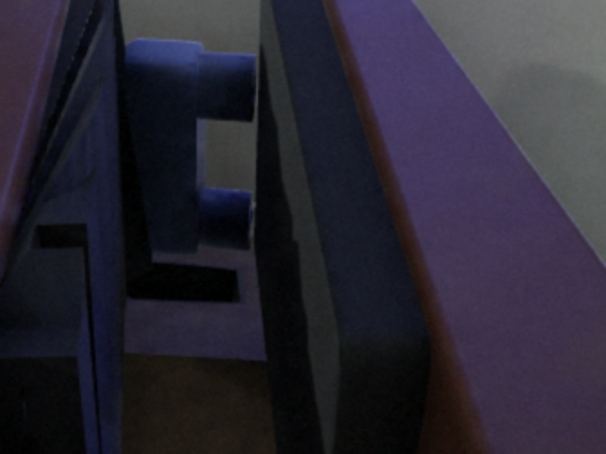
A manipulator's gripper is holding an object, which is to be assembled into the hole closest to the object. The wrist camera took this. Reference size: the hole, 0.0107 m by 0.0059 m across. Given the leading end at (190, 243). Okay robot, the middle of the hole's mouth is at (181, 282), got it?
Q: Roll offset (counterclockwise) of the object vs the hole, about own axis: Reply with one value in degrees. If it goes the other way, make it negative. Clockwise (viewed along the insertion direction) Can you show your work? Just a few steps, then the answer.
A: Across its leading end, its midline runs from (132, 238) to (250, 248)
Matched to the hole, that would run from (131, 245) to (250, 241)
So it's rolled about 10° clockwise
Answer: -10
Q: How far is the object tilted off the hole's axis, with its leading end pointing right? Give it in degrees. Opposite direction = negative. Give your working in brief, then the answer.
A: Leading end at (190, 243)
10 mm back along its center line: (188, 145)
If it were straight, that would be at (202, 132)
The difference has a component of 12.5 px left
At about 13.11 px/mm, that's 12.5 / 13.11 = 1.0 mm
Its rear end leans asin(1.0 / 10) = 6° that way, so its leading end points right
Answer: 6
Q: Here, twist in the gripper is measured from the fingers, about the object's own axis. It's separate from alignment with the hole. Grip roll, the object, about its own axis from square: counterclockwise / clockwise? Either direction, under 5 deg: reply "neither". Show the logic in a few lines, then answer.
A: Across its leading end, its midline runs from (132, 238) to (250, 248)
Square in the fingers, that would run from (131, 244) to (250, 242)
So it's rolled about 8° clockwise
Answer: clockwise
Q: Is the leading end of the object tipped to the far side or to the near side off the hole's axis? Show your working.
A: If it were straight, the object would be seen about 58° from end-on
It's seen about 46° from end-on
Its rear end leans 58 - 46 = 12° to the near side, so its leading end points to the far side
Answer: far side
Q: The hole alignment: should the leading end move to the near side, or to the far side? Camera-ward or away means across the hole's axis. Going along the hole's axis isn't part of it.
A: far side
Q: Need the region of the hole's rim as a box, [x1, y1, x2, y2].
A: [123, 260, 241, 304]
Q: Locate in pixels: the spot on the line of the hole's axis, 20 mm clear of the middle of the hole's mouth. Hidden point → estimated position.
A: (202, 83)
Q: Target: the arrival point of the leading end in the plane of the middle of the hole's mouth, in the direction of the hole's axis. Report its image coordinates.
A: (181, 334)
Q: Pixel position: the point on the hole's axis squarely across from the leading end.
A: (190, 197)
